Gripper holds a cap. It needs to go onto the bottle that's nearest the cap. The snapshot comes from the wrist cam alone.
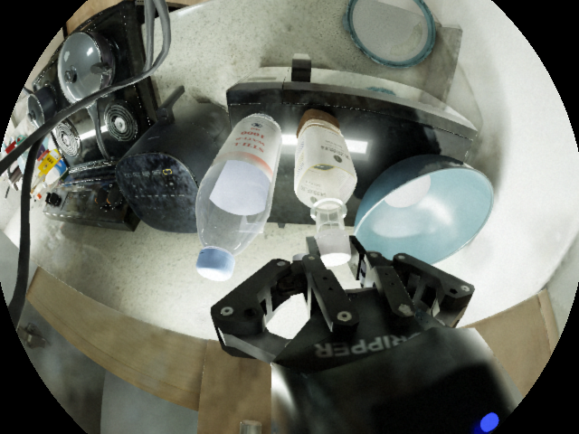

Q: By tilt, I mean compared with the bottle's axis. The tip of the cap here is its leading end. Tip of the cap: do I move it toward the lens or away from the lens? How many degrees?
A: Away from the lens, 6°
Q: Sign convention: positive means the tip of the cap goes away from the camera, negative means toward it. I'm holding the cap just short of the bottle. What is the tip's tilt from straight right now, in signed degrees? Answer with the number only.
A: -6
